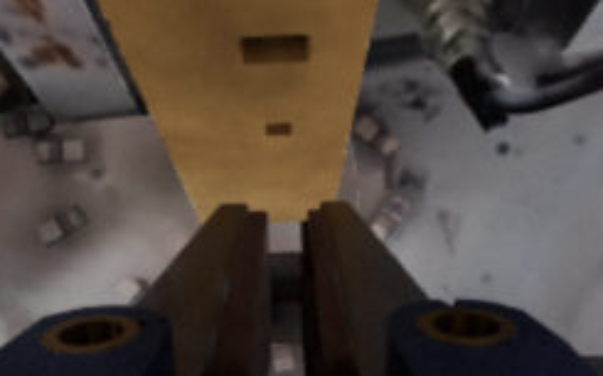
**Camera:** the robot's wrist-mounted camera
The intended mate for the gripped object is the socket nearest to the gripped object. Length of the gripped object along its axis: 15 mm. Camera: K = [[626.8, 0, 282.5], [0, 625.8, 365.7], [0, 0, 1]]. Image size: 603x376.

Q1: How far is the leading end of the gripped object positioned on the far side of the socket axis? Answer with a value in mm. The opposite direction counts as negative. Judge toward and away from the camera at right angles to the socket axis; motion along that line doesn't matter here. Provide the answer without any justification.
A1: 3
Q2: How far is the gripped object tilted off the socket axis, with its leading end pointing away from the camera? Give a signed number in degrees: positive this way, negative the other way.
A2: -4
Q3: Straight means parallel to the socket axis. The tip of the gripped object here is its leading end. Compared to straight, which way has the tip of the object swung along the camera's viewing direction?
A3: Toward the camera
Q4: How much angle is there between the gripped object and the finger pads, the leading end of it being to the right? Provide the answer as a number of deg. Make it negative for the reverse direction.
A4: -1
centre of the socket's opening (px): (274, 50)
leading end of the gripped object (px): (283, 252)
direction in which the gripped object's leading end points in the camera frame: [-0.04, -1.00, 0.00]
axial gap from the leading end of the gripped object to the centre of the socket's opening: 33 mm
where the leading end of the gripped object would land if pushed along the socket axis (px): (275, 61)
